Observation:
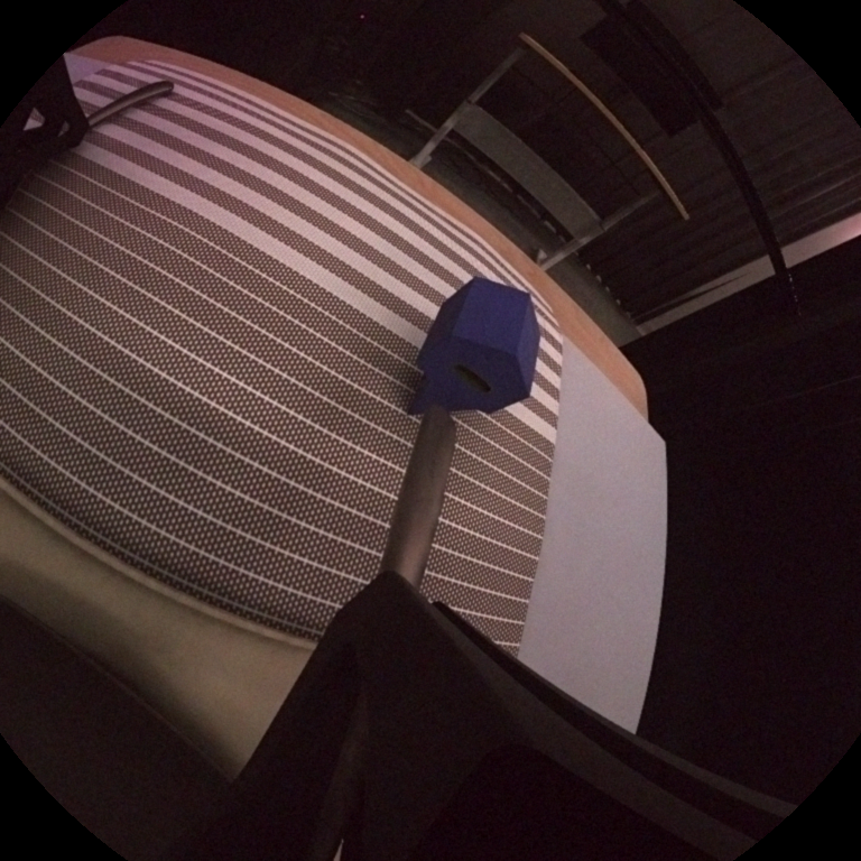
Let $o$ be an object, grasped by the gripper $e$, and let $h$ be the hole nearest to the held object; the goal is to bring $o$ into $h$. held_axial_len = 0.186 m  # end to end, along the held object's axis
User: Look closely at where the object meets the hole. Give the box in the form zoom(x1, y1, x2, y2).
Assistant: zoom(270, 290, 560, 580)
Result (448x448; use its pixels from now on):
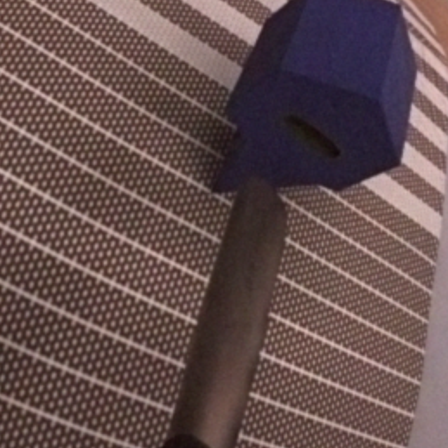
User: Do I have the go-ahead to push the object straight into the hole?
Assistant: Not yet. Tilt the object's back end 3 deg to the left and 29 deg further from the camera, pivoting on its leading end. Shift the object 5.8 mm to the right. Then guide it straight in.
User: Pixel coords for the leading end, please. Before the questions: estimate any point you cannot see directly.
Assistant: (268, 187)
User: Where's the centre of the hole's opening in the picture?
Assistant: (312, 136)
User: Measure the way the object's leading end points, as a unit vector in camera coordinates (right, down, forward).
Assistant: [0.16, -0.51, 0.85]
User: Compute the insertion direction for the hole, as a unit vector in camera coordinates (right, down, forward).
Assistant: [0.31, -0.82, 0.48]
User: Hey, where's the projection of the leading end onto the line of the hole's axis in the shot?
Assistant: (292, 198)
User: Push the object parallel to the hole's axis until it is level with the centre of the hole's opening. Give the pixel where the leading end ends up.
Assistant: (289, 126)
